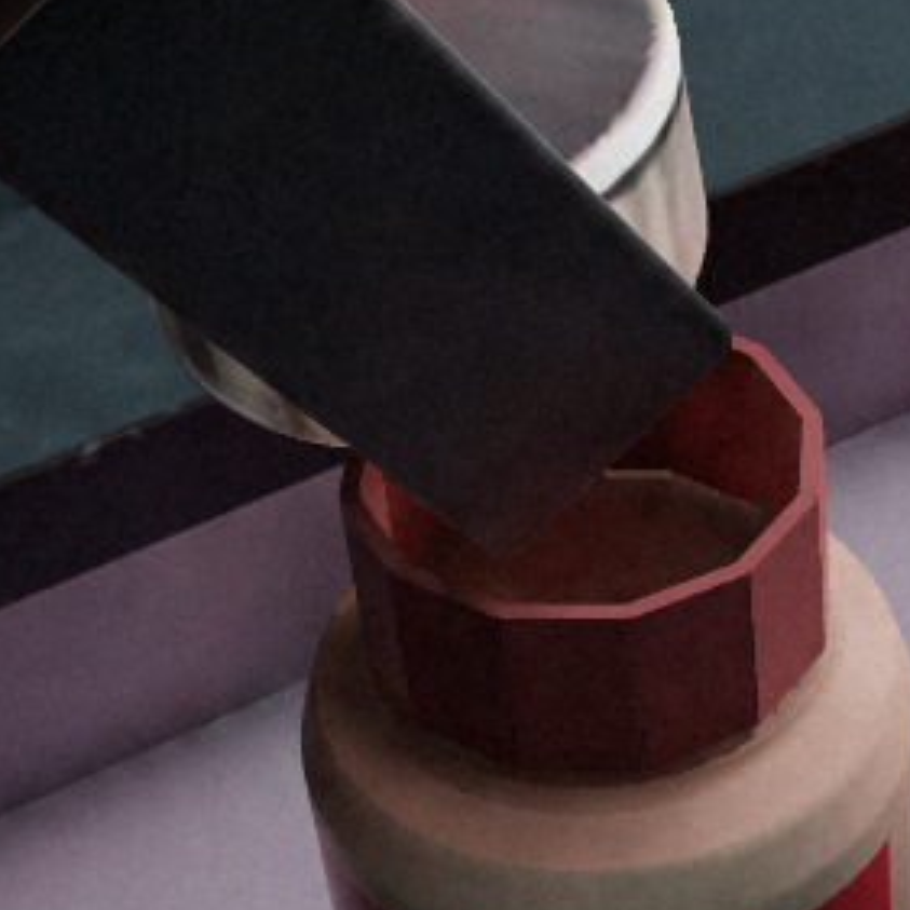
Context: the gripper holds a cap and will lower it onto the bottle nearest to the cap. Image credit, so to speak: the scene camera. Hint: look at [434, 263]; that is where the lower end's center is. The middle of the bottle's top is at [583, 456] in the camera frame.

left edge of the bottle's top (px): [338, 483]
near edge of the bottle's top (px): [607, 620]
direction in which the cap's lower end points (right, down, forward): [0.06, 0.64, 0.77]
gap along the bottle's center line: 6.0 mm
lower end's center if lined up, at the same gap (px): [576, 391]
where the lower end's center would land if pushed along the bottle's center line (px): [444, 327]
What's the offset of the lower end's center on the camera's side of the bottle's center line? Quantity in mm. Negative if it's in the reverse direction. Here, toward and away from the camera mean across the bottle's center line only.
-16.5
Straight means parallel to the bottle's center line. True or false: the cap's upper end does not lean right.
true
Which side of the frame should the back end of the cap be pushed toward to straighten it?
Right
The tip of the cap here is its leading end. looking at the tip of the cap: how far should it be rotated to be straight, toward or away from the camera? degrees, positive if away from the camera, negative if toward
-3°
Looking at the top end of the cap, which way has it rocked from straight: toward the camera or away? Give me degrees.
Toward the camera, 3°
